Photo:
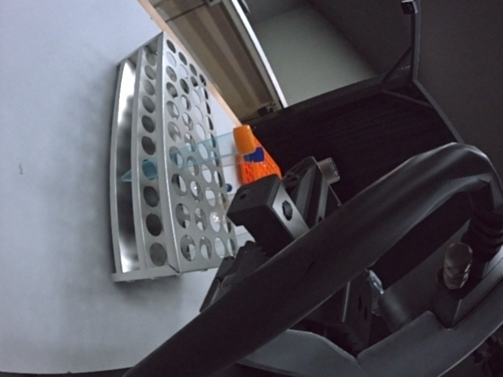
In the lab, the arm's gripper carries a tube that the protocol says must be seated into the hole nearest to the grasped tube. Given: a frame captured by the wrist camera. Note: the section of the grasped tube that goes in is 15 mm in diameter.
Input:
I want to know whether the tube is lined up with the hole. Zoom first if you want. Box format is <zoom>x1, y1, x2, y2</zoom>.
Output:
<zoom>160, 160, 260, 260</zoom>
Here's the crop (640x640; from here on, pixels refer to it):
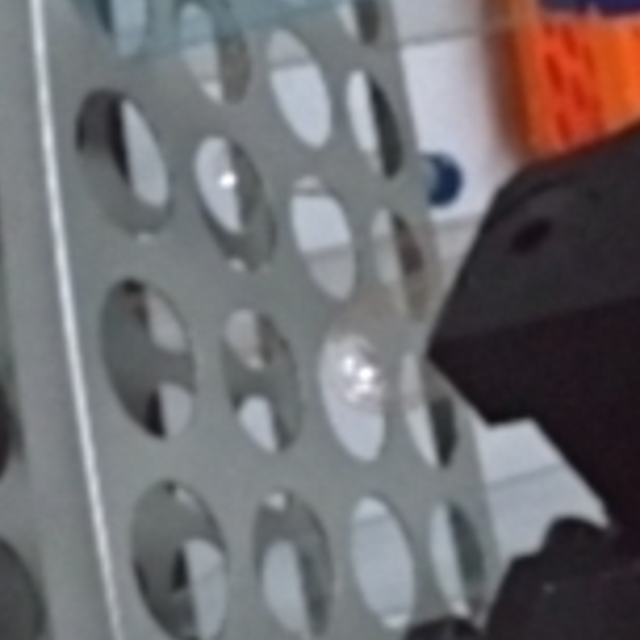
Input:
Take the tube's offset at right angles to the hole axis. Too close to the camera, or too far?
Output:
Too far.
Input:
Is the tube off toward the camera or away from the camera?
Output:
away from the camera
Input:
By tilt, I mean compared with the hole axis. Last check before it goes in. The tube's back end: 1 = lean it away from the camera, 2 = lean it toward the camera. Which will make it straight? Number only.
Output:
1
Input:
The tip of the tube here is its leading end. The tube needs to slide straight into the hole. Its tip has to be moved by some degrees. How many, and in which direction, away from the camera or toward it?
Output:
10 degrees, toward the camera.
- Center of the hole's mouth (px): (263, 379)
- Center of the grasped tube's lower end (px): (339, 370)
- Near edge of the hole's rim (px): (225, 389)
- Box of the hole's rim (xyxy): [220, 308, 302, 451]
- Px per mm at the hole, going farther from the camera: 4.1
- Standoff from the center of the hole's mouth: 9 mm
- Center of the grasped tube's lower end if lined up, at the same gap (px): (326, 362)
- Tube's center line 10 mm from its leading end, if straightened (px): (410, 350)
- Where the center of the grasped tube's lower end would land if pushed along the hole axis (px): (277, 387)
